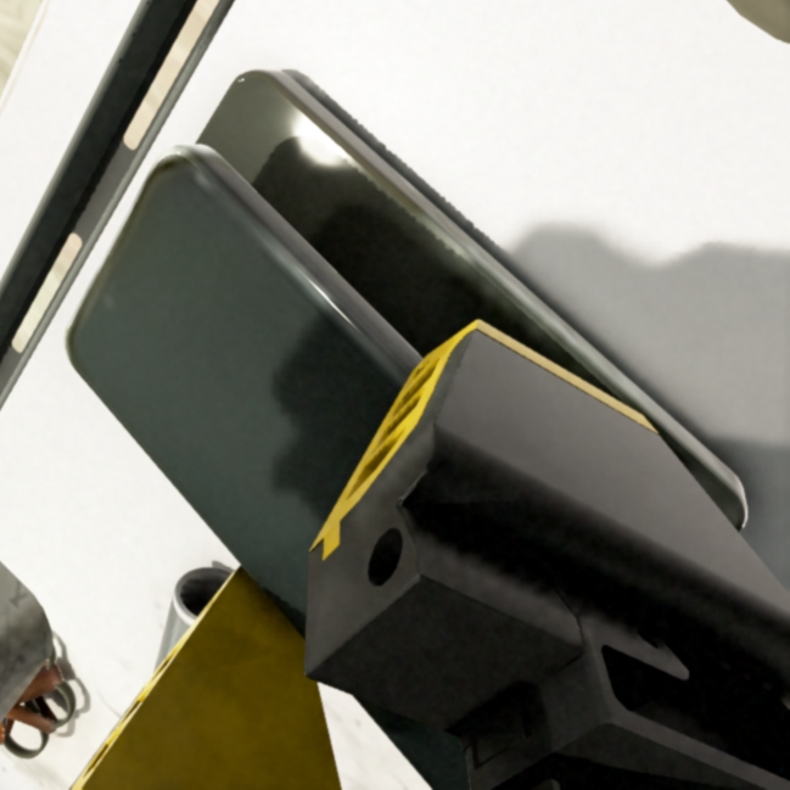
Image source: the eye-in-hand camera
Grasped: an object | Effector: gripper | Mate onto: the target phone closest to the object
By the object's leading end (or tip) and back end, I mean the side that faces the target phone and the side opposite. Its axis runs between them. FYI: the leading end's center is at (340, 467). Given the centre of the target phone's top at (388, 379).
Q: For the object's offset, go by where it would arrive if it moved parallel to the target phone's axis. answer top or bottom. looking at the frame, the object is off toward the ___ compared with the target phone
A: bottom
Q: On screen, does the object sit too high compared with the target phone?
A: No
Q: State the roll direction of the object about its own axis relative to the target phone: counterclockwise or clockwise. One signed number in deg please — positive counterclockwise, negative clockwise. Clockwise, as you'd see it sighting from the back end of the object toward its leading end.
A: 0
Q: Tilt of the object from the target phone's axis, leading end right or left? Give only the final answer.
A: right
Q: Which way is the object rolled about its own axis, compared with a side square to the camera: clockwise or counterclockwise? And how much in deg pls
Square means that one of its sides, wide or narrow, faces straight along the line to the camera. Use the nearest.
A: 5° counterclockwise
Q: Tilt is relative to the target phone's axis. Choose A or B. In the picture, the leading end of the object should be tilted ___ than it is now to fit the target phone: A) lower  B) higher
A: B
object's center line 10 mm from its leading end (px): (319, 486)
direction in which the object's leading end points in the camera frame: [0.49, -0.23, 0.84]
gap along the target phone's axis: 32.3 mm
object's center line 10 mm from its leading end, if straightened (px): (322, 489)
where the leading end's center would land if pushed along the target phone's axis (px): (388, 412)
